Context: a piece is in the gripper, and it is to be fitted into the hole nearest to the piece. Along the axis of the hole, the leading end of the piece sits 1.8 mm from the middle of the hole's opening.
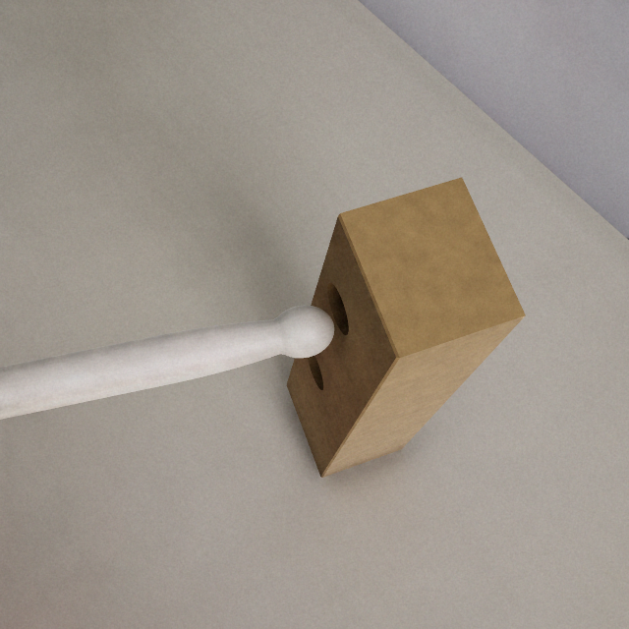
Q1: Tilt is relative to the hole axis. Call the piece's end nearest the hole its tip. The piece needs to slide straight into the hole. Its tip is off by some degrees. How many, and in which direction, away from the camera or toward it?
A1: 3.6 degrees, toward the camera.
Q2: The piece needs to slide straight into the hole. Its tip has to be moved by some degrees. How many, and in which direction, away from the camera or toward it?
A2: 3.6 degrees, away from the camera.
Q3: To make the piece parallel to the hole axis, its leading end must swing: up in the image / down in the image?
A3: Up
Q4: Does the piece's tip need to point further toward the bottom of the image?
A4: No
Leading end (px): (333, 325)
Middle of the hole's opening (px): (337, 308)
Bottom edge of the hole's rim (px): (346, 335)
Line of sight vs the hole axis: 76.2 degrees
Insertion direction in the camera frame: [0.93, -0.30, 0.22]
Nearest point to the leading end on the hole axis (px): (331, 310)
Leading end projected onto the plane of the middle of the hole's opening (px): (339, 323)
